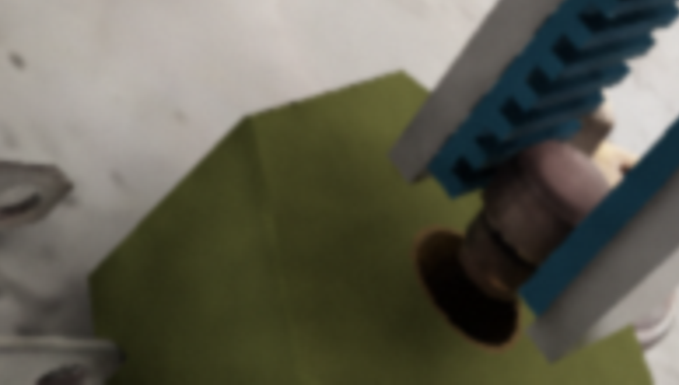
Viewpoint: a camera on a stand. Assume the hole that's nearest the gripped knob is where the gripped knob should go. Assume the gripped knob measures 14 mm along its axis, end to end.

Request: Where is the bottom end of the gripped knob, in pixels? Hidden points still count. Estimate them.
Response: (490, 269)
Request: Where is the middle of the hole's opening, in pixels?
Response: (469, 285)
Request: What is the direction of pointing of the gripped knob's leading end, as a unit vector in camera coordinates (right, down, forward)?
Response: [-0.48, 0.72, 0.50]
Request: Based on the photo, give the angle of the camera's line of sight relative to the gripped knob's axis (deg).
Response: 54 degrees
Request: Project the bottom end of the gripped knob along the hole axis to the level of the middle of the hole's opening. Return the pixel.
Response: (461, 293)
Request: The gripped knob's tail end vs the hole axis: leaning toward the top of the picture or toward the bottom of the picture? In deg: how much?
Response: up, 6 degrees
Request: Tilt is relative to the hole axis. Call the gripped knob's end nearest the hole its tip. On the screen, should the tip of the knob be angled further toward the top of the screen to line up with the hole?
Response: Yes
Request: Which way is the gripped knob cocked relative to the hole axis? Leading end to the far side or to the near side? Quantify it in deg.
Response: far side, 3 degrees
